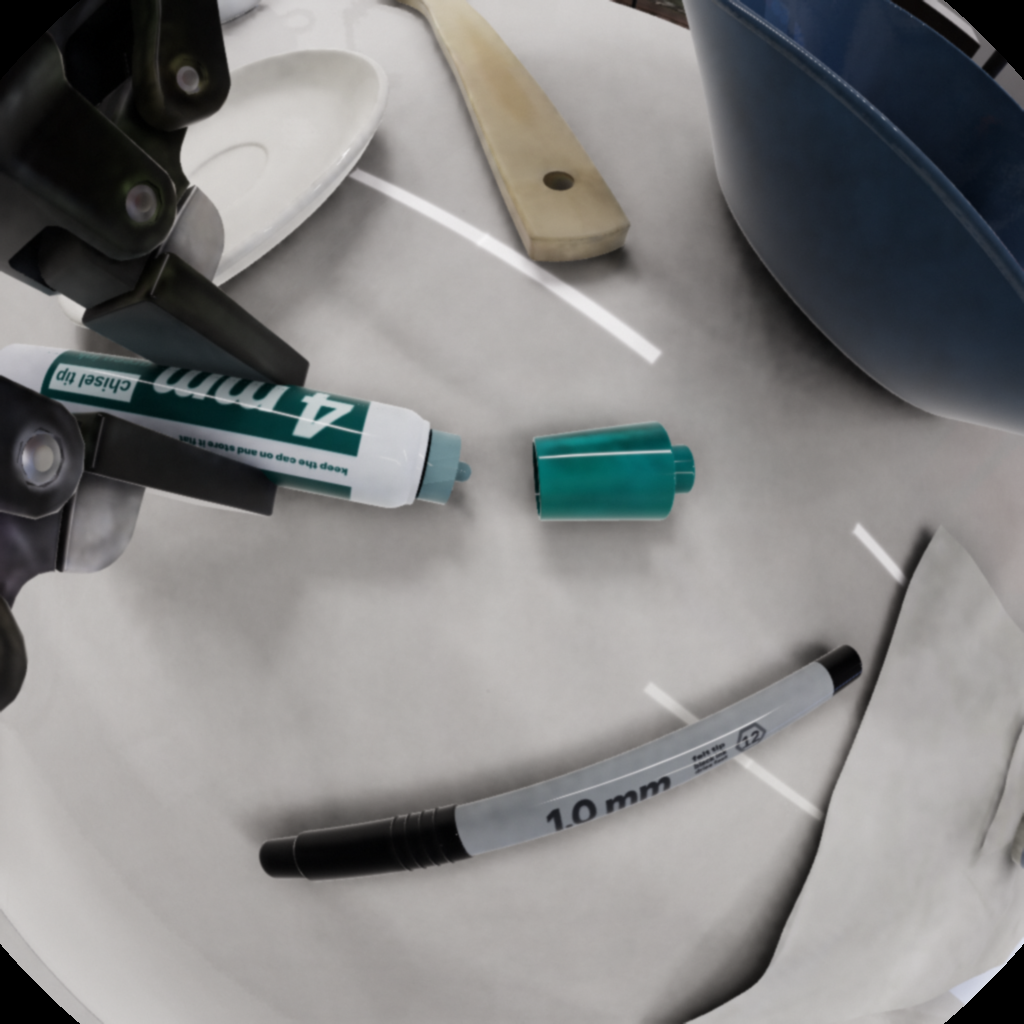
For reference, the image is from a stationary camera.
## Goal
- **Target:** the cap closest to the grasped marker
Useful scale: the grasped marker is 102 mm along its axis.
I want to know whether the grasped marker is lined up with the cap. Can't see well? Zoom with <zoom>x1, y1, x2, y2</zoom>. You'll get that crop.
<zoom>230, 360, 590, 720</zoom>
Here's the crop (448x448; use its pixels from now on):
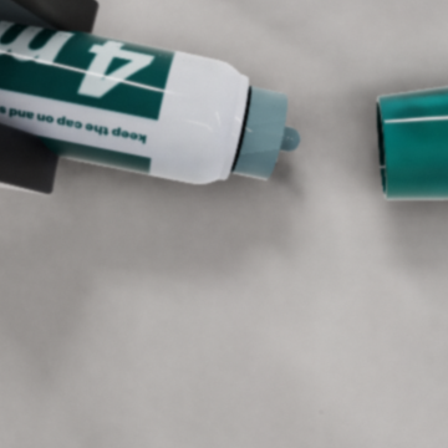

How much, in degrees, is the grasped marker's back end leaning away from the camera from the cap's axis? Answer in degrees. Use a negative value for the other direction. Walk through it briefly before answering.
If it were straight, the grasped marker would be seen about 95° from end-on
It's seen about 78° from end-on
Its back end leans 95 - 78 = 17° nearer to the camera, so its leading end points further from the camera
So: -17

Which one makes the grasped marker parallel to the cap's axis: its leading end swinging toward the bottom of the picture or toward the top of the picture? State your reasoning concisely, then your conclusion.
Leading end at [300, 141]
30 mm back along its center line: [93, 98]
If it were straight, that would be at [106, 159]
The difference has a component of 58.3 px toward the top of the picture
At about 6.91 px/mm, that's 58.3 / 6.91 = 8.4 mm
Its back end leans asin(8.4 / 30) = 16° that way, so its leading end points toward the bottom of the picture
So: Up
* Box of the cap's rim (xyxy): [376, 101, 385, 194]
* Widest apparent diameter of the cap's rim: 94 px
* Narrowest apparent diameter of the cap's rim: 5 px
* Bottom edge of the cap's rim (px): [384, 195]
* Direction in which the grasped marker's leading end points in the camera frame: [0.93, 0.19, 0.30]
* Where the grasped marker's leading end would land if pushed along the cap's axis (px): [379, 135]
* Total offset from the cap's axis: 1.9 mm
